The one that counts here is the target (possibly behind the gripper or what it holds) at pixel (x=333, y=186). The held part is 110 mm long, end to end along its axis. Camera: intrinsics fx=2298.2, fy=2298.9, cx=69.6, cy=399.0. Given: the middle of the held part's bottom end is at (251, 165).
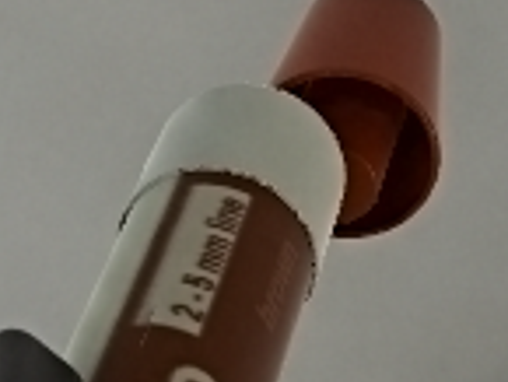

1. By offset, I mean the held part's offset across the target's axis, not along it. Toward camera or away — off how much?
2.6 mm toward the camera.
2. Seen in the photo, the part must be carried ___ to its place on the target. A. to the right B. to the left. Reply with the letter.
A
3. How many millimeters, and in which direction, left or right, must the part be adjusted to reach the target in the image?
7.9 mm, right
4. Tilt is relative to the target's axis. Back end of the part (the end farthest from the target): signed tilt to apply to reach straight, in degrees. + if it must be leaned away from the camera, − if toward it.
2°
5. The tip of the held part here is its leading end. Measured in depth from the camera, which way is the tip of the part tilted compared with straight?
Away from the camera
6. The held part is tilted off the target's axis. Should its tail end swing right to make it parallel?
Yes
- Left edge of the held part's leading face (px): (158, 139)
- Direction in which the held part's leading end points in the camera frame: [0.24, -0.56, 0.79]
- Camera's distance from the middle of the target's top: 21.8 cm
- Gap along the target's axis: 4.1 mm
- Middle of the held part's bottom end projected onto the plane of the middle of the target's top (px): (258, 142)
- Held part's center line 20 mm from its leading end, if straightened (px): (214, 287)
